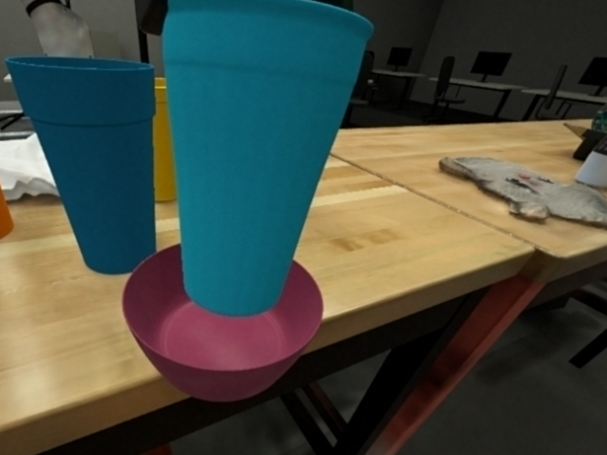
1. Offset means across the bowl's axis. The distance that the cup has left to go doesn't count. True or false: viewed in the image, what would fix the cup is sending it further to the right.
False
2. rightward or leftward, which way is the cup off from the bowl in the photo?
rightward
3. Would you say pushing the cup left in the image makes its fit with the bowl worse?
No
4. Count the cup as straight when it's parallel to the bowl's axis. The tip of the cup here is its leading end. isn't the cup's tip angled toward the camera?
yes
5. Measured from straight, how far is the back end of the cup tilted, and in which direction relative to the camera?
6°, away from the camera
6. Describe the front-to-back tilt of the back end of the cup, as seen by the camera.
Leaning away from the camera
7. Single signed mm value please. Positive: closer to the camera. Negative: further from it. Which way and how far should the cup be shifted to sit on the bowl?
-10.3
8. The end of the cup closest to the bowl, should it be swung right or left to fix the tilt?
It should be swung right.
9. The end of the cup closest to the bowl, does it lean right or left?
It leans left.
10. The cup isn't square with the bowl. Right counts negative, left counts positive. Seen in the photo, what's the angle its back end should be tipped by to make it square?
2°
